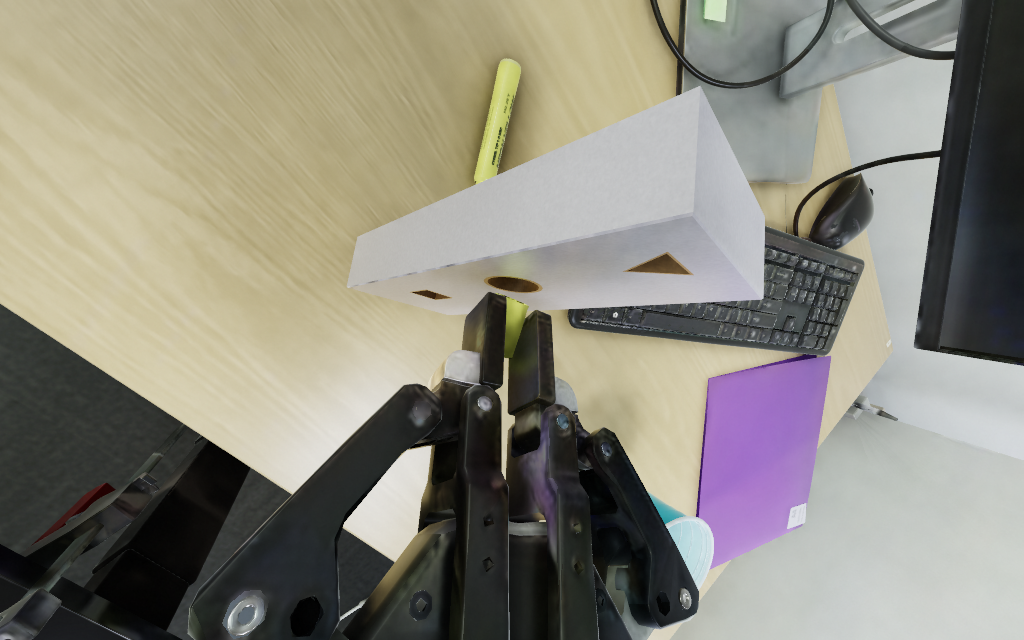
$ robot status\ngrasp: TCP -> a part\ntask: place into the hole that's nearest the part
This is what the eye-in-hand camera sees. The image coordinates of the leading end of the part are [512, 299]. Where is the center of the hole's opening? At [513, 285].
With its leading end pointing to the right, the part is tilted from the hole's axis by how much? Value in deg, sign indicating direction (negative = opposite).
+14
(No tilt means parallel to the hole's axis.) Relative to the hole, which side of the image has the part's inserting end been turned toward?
Right
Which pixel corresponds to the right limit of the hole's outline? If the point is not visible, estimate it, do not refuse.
[538, 288]
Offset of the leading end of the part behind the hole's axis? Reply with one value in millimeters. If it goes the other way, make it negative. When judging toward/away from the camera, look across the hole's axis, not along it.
-4
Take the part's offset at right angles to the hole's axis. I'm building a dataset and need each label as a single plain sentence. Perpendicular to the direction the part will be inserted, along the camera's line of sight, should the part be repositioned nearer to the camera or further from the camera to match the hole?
It should be repositioned further from the camera.
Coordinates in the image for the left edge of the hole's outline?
[487, 281]
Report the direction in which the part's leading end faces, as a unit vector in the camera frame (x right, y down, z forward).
[0.37, -0.92, -0.10]
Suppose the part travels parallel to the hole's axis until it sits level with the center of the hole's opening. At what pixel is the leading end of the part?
[514, 282]
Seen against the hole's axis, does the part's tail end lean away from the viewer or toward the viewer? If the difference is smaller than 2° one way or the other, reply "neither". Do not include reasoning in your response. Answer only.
Away
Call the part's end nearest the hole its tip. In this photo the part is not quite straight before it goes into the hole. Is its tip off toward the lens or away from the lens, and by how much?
Toward the lens, 15°
